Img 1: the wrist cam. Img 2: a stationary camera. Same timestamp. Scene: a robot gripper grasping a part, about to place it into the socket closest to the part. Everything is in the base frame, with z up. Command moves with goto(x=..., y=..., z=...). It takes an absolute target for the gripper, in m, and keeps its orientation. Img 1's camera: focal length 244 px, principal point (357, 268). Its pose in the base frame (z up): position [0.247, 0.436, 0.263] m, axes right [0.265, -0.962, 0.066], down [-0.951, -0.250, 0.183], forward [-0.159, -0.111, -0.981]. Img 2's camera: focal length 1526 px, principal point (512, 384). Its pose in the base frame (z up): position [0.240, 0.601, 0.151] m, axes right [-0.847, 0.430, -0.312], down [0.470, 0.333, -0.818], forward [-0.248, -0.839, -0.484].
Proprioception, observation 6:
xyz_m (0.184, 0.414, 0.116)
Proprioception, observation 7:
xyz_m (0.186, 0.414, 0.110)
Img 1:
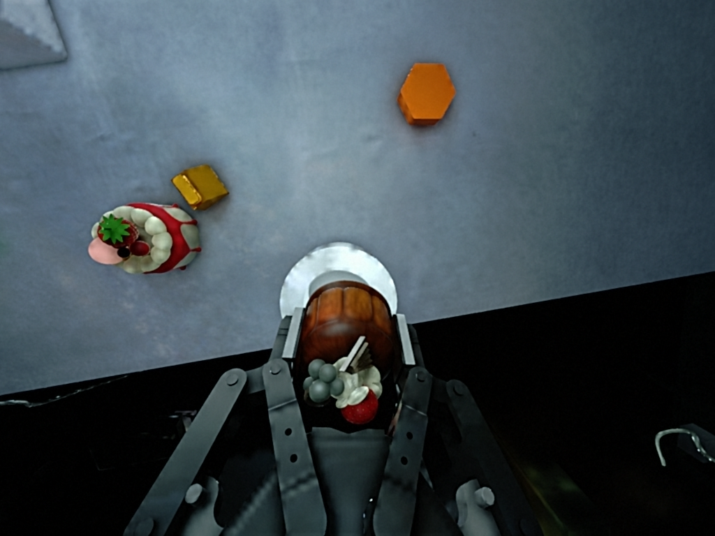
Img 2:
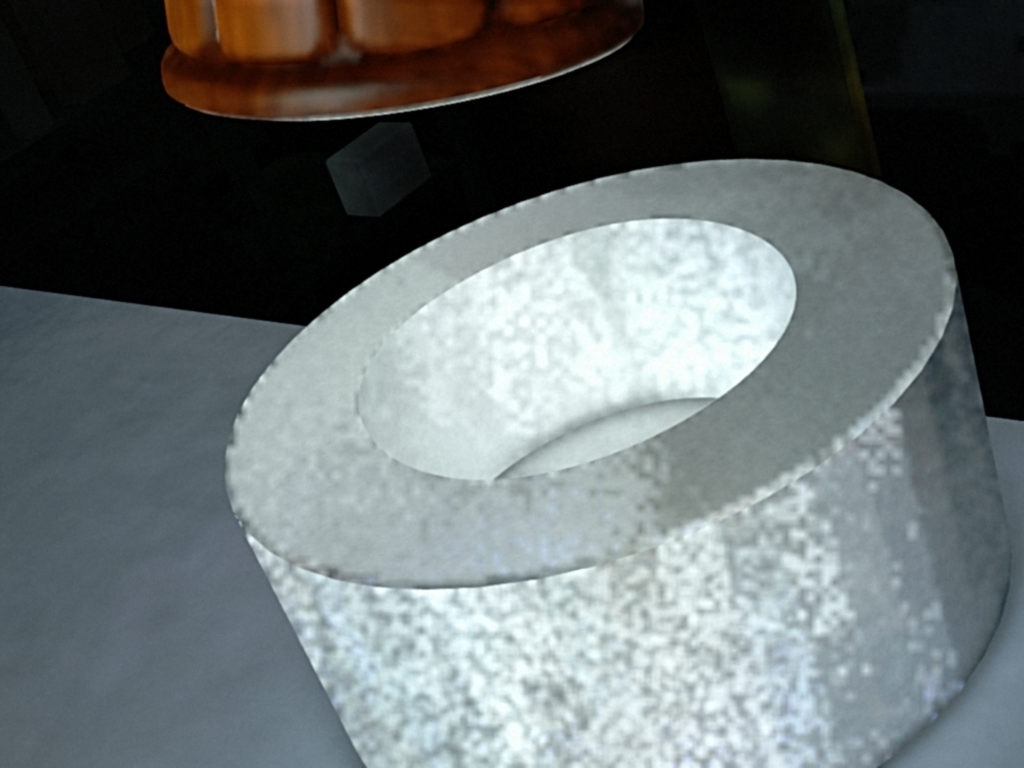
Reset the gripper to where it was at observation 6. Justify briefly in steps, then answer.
Now at (0.186, 0.414, 0.110)
Move by (-0.002, 0.000, 0.006)
x: 0.186 - 0.002 = 0.184
y: 0.414 + 0.000 = 0.414
z: 0.110 + 0.006 = 0.116
Answer: goto(x=0.184, y=0.414, z=0.116)
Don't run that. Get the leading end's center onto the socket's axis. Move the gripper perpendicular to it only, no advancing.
goto(x=0.179, y=0.419, z=0.110)
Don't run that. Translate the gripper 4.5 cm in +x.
goto(x=0.231, y=0.414, z=0.110)
